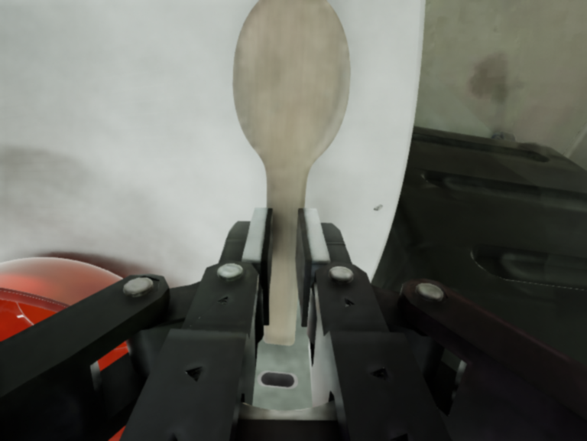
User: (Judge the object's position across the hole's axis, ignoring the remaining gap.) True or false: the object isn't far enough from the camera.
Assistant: False
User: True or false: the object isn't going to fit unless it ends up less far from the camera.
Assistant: True
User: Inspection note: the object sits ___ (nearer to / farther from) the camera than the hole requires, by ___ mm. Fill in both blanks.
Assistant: Farther from, 9.6 mm
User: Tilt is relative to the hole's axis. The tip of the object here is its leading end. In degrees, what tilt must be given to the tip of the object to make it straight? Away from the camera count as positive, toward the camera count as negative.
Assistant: +5°
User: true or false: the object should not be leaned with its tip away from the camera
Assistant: false
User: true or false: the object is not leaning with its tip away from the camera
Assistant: true
